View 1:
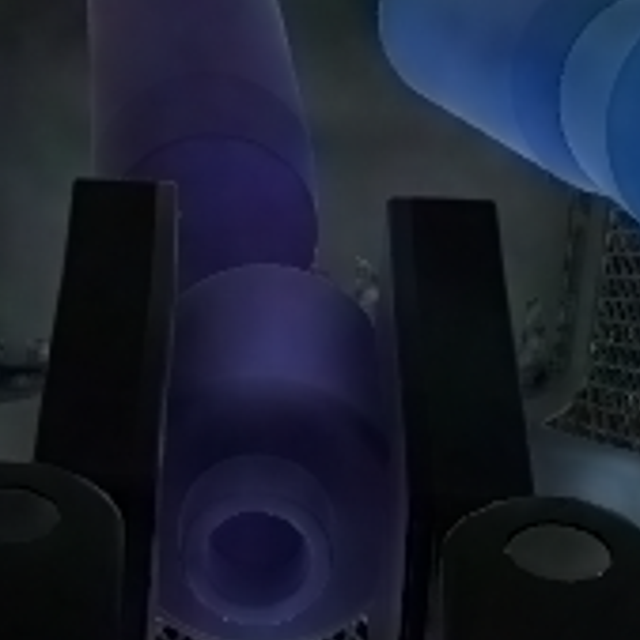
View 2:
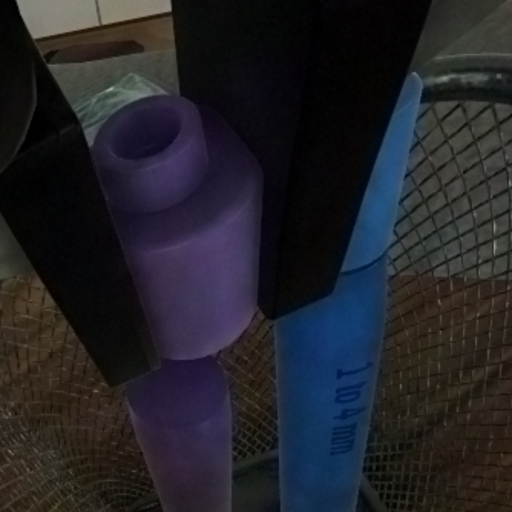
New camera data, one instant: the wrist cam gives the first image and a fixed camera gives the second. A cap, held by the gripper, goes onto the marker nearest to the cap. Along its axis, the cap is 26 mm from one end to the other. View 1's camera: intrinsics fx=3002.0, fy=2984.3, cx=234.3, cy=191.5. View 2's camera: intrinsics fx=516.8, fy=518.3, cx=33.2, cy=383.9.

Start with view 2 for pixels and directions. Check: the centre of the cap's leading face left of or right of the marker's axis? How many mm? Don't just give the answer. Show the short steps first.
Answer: Leading end at (187, 306), marker at (175, 385)
Gap along the axis ≈ 20.4 mm
Pushed straight on, it lands at (192, 386)
Its miss has a component of 17.6 px right
Scale that way ≈ 6.66 px/mm
Offset = 17.6 / 6.66 = 2.6 mm
Answer: 2.6 mm right

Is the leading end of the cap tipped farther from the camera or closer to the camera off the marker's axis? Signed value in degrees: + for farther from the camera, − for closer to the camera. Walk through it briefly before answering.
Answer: If it were straight, the cap would be seen about 38° from end-on
It's seen about 35° from end-on
Its tail end leans 38 - 35 = 3° closer to the camera, so its leading end points farther from the camera
Answer: 3

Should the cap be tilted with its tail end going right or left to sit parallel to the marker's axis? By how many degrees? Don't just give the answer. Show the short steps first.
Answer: Leading end at (187, 306)
20 mm back along its center line: (158, 183)
If it were straight, that would be at (177, 170)
The difference has a component of 19.9 px left
At about 11.52 px/mm, that's 19.9 / 11.52 = 1.7 mm
Its tail end leans asin(1.7 / 20) = 5° that way, so its leading end points right
Answer: 5° right
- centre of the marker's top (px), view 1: (210, 237)
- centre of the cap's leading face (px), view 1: (265, 370)
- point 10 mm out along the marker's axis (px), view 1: (220, 289)
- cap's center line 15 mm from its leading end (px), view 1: (262, 473)
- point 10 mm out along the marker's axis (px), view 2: (170, 350)
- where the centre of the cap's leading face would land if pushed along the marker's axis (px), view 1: (241, 256)

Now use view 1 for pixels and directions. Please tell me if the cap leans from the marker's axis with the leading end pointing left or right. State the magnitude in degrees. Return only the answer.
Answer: 6° right

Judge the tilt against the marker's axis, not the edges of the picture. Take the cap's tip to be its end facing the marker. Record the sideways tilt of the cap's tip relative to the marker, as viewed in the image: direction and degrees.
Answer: Right, 6°
